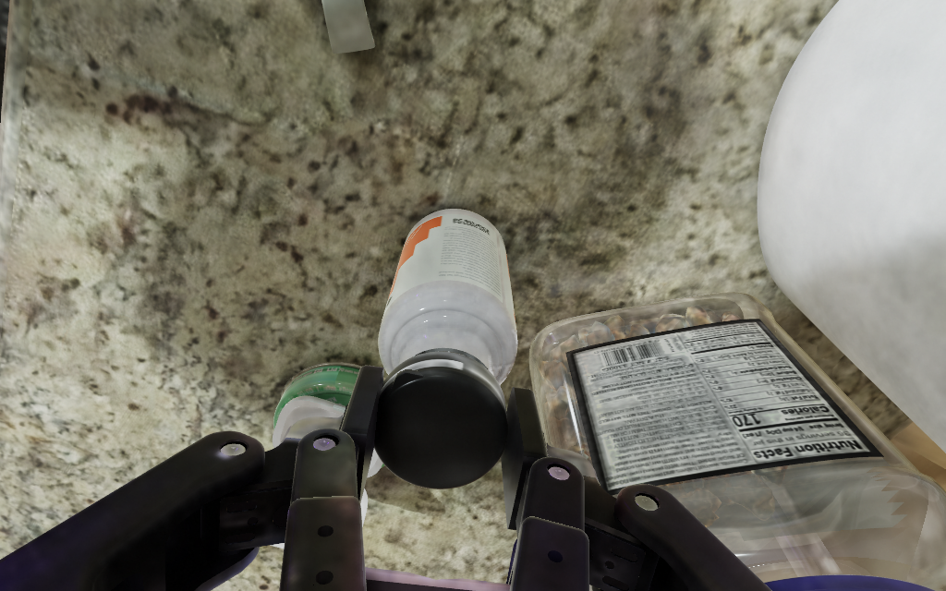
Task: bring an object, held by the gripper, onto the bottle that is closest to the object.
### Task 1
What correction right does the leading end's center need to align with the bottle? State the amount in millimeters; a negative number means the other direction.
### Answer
0
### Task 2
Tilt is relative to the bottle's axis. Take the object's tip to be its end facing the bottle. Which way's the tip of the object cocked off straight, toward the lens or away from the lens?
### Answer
Away
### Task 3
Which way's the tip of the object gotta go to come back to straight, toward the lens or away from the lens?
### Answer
Toward
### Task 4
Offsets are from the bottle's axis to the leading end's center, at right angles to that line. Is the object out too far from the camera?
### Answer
Yes
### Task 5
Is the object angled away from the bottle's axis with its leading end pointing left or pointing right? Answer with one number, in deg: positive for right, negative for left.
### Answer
1
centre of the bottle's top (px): (444, 389)
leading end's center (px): (441, 408)
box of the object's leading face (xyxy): [377, 350, 505, 462]
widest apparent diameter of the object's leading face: 128 px
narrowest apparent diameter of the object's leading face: 111 px
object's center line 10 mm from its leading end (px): (439, 426)
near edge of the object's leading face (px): (446, 350)
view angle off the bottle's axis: 39 degrees
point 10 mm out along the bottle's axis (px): (443, 410)
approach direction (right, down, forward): [0.00, -0.48, 0.88]
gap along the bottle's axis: 5 mm
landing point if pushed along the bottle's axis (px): (442, 397)
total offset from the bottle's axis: 4 mm
